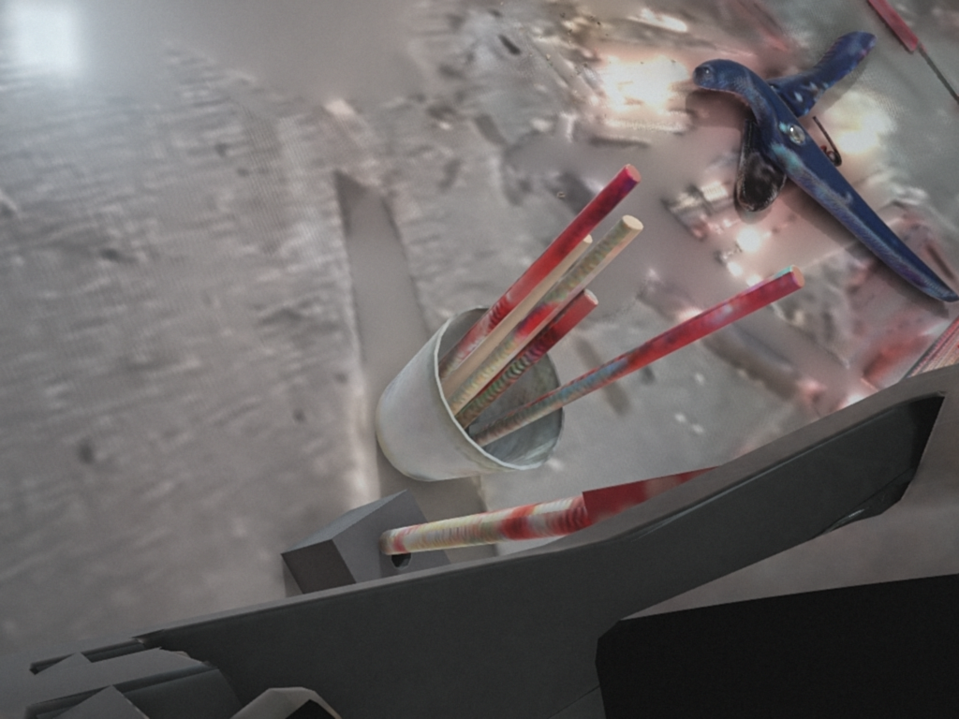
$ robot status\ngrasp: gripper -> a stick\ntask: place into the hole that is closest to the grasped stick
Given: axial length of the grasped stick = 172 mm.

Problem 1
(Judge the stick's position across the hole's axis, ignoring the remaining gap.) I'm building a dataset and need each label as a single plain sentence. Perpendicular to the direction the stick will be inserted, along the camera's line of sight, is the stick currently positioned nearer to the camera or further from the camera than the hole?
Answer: It is positioned nearer to the camera.
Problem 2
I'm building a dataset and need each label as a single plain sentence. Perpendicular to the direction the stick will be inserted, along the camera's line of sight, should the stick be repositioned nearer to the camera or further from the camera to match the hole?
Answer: It should be repositioned further from the camera.
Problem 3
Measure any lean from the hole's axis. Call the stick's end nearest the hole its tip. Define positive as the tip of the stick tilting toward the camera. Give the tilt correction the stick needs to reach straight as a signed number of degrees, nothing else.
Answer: 2
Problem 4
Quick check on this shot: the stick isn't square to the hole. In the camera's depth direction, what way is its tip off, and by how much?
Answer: Away from the camera, 2°
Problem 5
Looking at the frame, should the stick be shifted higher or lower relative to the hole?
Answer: Lower
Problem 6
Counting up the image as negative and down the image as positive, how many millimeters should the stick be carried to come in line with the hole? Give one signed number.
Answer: +3.4 mm
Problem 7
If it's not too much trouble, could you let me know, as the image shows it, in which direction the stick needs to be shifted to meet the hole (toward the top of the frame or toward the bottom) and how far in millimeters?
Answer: Toward the bottom of the frame, 3.4 mm
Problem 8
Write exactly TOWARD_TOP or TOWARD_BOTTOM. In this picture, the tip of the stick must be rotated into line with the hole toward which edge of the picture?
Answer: TOWARD_BOTTOM
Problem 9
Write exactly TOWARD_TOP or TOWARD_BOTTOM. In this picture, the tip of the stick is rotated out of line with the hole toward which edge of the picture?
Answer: TOWARD_TOP
